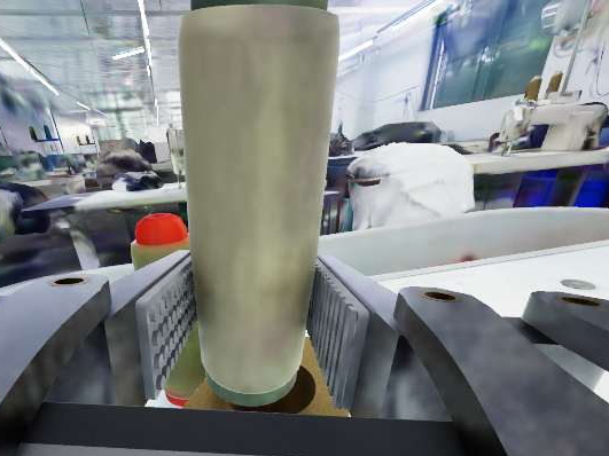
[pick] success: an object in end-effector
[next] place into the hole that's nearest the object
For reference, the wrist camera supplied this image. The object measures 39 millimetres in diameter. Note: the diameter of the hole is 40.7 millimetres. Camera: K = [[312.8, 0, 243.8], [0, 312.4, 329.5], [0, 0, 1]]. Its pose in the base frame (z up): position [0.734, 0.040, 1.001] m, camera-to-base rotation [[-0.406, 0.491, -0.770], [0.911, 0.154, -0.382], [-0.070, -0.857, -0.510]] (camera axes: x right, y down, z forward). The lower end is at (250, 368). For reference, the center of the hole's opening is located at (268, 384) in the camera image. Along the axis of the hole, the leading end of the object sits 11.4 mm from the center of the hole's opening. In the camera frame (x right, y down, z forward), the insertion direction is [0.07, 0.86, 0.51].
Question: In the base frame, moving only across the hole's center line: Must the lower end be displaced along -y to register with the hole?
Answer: no
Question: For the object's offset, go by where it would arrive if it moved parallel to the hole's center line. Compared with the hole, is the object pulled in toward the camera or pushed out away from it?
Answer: Pulled in
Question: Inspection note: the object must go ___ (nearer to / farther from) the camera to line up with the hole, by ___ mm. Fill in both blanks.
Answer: Farther from, 2.9 mm
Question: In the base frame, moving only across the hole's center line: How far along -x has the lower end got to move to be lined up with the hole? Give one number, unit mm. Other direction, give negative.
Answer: 5.4
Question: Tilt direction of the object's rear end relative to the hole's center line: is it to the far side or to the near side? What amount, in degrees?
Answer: near side, 10 degrees
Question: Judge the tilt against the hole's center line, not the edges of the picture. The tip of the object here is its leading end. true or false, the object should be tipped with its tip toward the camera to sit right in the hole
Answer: true
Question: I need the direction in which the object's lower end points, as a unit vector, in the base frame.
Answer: [-0.12, -0.13, -0.98]
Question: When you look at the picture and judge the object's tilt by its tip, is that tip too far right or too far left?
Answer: The tip is too far left.
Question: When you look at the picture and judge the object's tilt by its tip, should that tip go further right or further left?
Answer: The tip should go further right.
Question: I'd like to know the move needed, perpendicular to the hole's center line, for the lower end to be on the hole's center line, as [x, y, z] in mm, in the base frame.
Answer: [-5.4, 5.2, 0.0]
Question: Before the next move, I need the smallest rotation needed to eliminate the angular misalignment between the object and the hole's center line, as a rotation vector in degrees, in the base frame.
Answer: [8, -7, 0]
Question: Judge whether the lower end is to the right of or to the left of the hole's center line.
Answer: left
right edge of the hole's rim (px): (315, 382)
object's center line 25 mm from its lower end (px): (251, 321)
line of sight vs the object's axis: 43 degrees
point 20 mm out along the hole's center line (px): (266, 346)
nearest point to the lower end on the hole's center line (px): (267, 363)
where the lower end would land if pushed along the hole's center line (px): (252, 389)
